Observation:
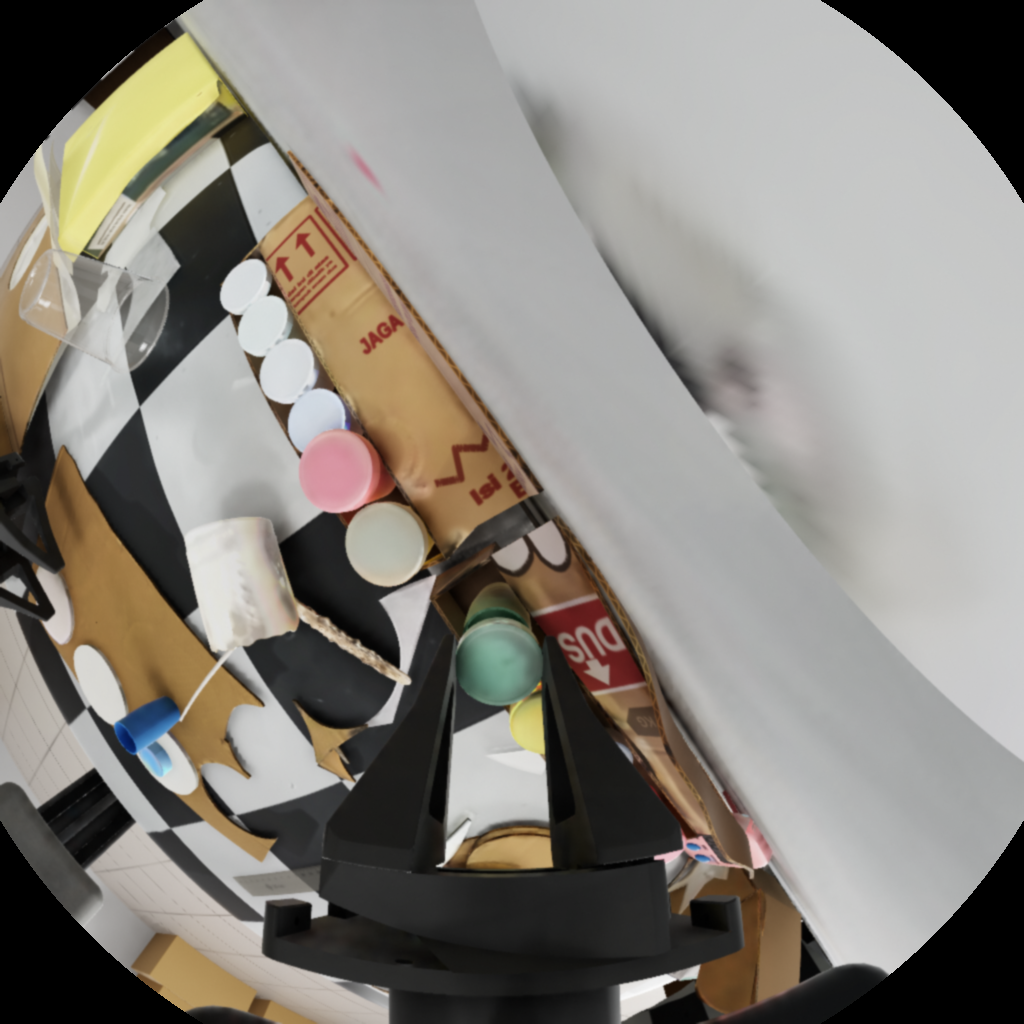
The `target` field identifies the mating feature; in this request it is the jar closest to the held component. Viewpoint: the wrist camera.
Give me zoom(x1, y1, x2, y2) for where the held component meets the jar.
zoom(420, 580, 590, 750)
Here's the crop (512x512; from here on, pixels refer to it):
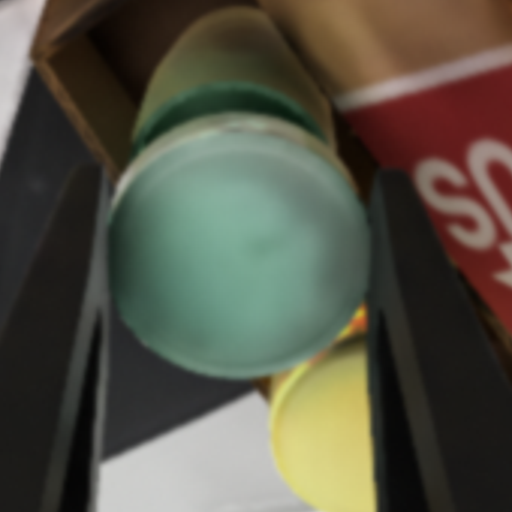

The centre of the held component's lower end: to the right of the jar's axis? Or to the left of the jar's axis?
right

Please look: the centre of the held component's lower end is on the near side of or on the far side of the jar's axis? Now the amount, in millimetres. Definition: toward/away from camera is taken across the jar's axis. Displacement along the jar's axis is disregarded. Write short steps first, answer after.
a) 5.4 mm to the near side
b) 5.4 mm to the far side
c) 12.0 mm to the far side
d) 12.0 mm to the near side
Leading end at (237, 235), jar at (231, 179)
Gap along the axis ≈ 4.6 mm
Pushed straight on, it lands at (238, 220)
Its miss has a component of 40.6 px to the far side
Scale that way ≈ 7.51 px/mm
Offset = 40.6 / 7.51 = 5.4 mm
=> b
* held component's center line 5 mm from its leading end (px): (238, 249)
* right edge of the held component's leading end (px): (365, 240)
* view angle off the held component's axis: 19 degrees
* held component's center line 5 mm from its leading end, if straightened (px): (236, 252)
